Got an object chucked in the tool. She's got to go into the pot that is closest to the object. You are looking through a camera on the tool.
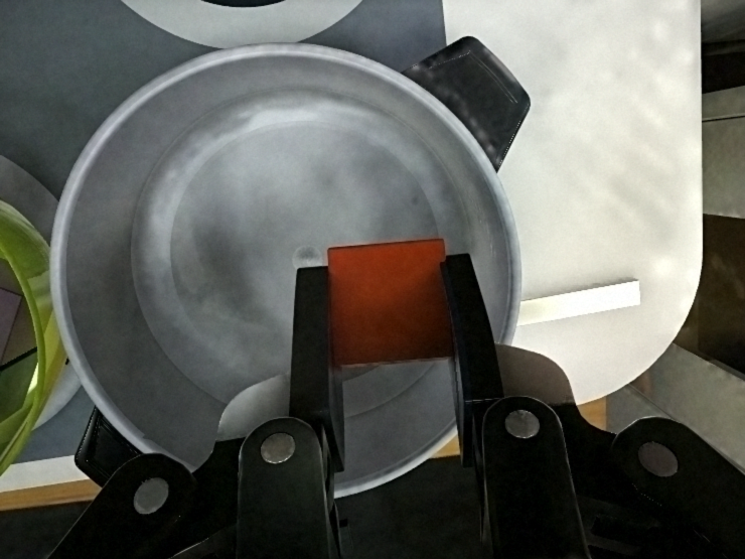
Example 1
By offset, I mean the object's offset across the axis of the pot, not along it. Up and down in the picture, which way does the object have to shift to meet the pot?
Up
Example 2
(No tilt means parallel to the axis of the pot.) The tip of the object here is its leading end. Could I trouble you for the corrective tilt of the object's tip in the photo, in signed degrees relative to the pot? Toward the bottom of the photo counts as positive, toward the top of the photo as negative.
-20.4°
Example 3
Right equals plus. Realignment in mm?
-26 mm
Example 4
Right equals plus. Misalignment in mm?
26 mm
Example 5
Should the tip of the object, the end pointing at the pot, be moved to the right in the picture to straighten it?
No
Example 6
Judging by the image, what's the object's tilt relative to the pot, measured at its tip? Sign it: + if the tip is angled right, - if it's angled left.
5.9°
